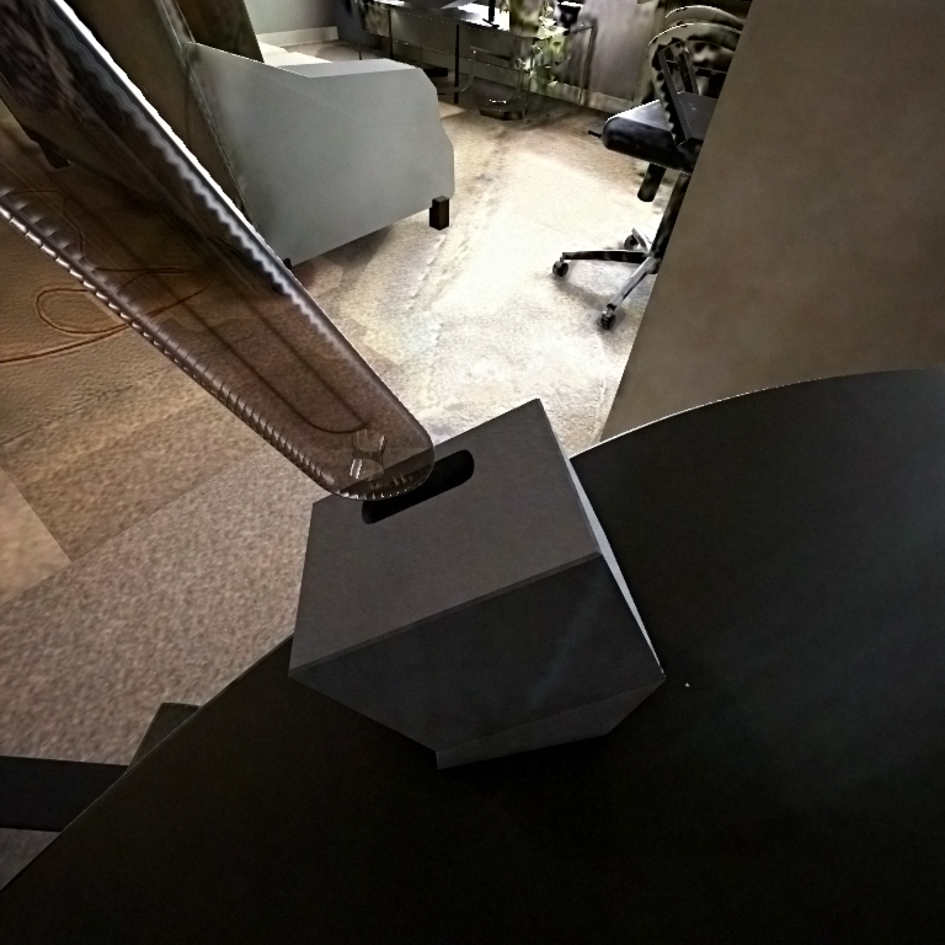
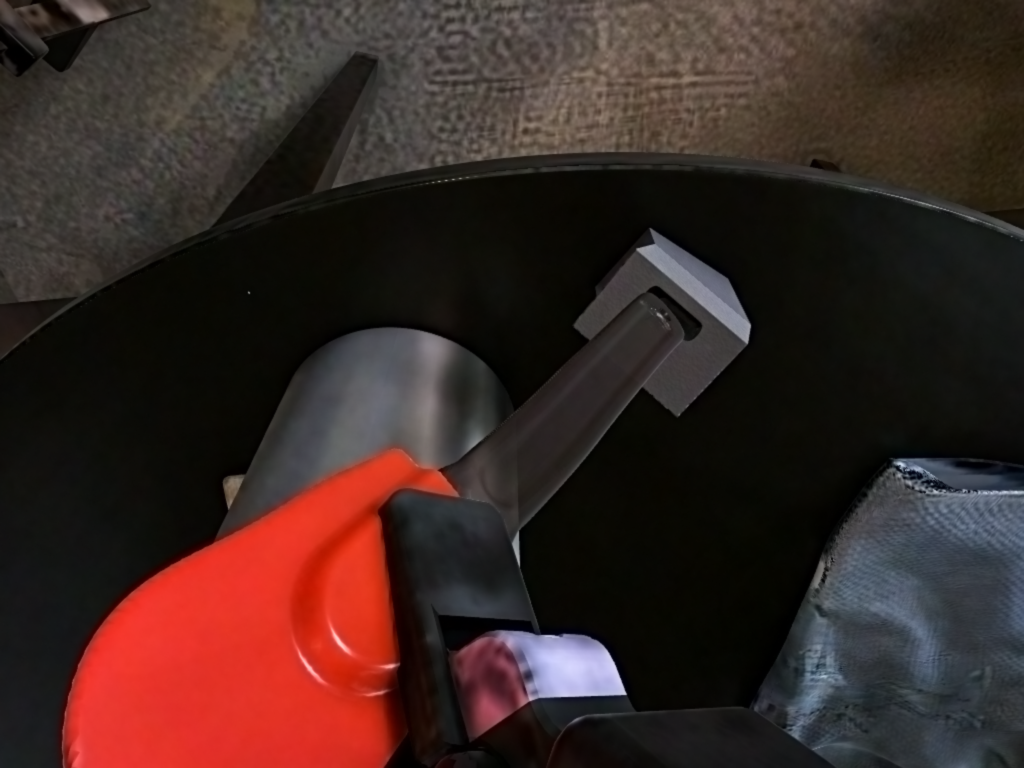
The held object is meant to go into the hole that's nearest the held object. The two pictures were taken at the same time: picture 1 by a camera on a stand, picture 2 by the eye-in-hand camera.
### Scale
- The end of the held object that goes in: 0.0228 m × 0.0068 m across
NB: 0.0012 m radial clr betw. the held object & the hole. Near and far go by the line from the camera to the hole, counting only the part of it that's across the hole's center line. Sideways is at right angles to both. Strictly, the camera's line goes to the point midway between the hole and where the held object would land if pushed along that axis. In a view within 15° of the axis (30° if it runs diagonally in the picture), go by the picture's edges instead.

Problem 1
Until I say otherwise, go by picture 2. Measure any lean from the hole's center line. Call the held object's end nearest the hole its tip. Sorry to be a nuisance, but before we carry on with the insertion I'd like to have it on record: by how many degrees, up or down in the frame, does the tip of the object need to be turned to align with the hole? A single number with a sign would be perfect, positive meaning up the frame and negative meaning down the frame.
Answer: -5°
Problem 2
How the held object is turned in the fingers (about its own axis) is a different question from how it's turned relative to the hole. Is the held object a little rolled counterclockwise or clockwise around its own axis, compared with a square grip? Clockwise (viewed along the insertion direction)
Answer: clockwise
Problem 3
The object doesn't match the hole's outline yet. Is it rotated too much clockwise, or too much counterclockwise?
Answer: It's rotated too much clockwise.
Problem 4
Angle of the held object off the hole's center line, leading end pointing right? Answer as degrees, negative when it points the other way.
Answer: 4
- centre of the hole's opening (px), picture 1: (416, 486)
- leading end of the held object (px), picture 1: (400, 485)
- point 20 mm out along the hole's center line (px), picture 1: (355, 415)
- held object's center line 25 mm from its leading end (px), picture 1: (314, 400)
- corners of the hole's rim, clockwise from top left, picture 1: (362, 495), (470, 445), (477, 477), (360, 529)
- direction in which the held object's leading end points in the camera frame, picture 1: [0.42, 0.54, 0.73]
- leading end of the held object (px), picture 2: (664, 314)
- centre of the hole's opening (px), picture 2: (671, 313)
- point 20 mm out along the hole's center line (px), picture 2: (664, 320)
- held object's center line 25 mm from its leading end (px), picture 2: (649, 329)
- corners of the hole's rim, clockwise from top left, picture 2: (654, 282), (705, 326), (688, 344), (638, 301)
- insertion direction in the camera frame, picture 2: [0.32, -0.21, 0.92]
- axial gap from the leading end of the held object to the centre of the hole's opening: 3.1 mm
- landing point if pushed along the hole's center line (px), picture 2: (665, 313)
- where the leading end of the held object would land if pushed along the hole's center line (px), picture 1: (408, 495)
